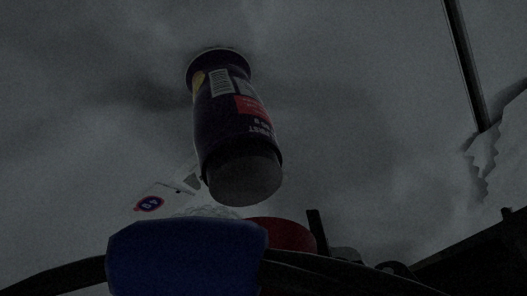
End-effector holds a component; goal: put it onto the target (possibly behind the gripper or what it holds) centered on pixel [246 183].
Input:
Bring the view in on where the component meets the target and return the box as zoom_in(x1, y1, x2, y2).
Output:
zoom_in(110, 16, 390, 296)
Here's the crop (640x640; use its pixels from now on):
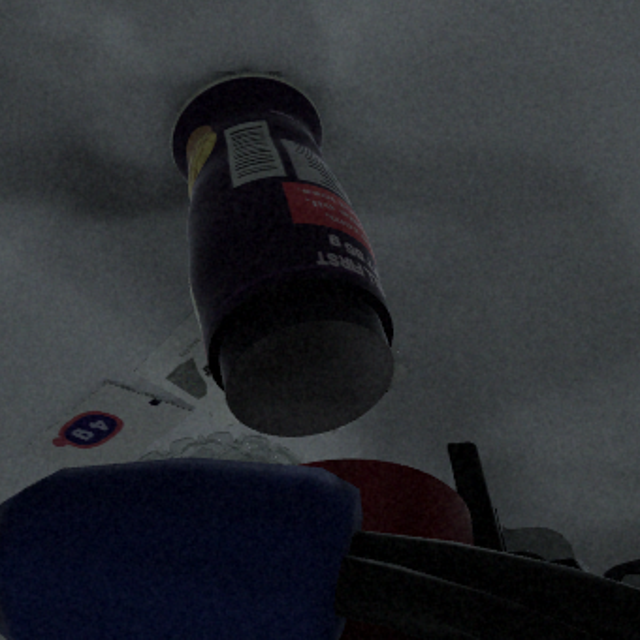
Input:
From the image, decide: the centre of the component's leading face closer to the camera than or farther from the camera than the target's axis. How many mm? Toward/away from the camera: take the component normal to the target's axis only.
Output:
Closer, 13.0 mm
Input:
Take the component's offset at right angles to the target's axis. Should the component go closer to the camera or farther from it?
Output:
Farther
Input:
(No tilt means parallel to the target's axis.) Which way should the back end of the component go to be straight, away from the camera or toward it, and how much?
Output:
Away from the camera, 2 degrees.
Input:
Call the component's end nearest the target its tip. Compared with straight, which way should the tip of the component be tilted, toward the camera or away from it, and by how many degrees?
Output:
Toward the camera, 2°
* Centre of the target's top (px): [311, 382]
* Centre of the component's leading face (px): [341, 535]
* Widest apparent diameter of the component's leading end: 260 px
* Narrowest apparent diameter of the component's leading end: 142 px
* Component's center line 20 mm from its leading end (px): [347, 633]
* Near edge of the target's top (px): [296, 324]
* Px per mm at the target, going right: 4.1
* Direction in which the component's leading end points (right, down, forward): [-0.06, -0.69, 0.72]
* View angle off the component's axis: 58 degrees
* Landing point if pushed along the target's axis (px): [294, 349]
